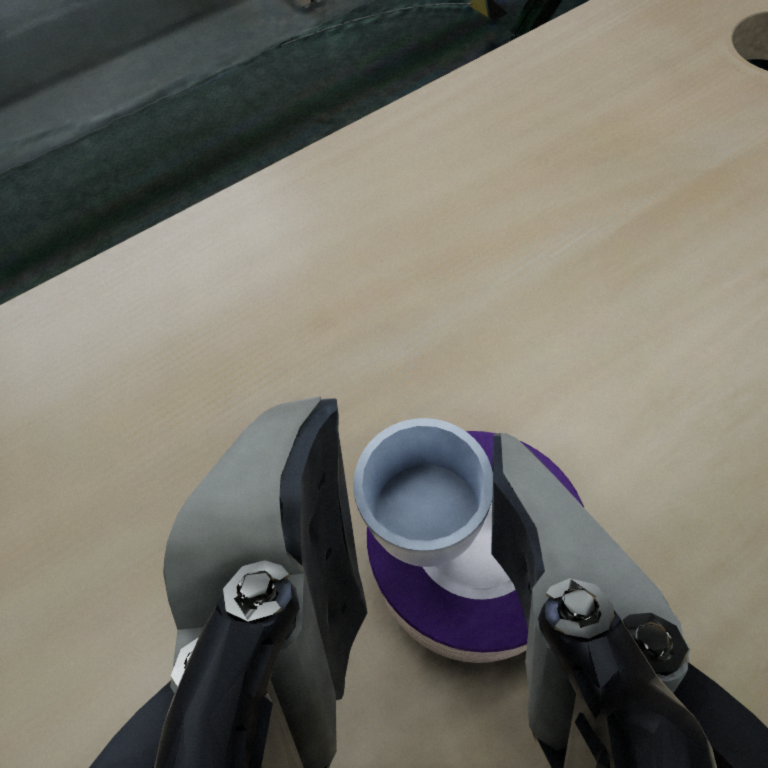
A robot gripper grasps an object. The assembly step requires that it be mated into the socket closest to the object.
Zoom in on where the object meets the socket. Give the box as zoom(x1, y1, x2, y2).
zoom(220, 370, 590, 740)
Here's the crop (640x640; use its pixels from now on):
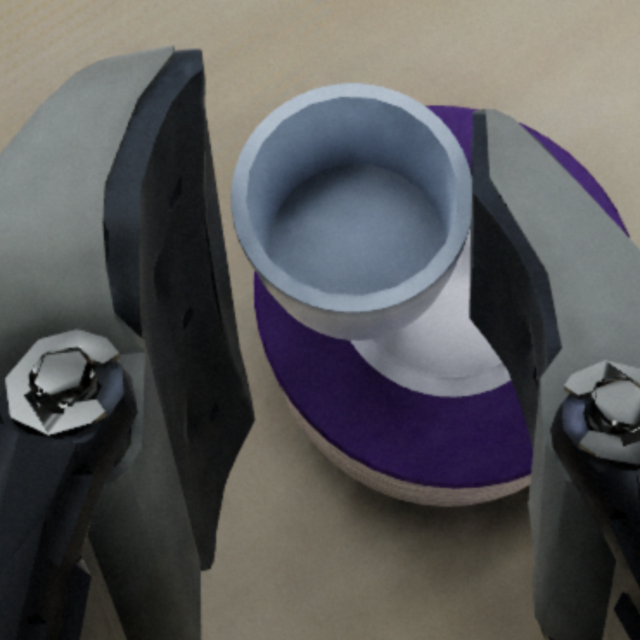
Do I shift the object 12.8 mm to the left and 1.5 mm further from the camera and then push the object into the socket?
No. That move goes the wrong way. Move the object 12.8 mm to the right and 1.5 mm further from the camera. Then push it straight in.
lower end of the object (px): [356, 251]
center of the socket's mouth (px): [444, 279]
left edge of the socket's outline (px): [349, 271]
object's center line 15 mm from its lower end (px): [353, 213]
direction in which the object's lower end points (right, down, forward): [0.09, 0.50, 0.86]
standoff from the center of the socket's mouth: 15.5 mm
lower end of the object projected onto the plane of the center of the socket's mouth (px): [358, 282]
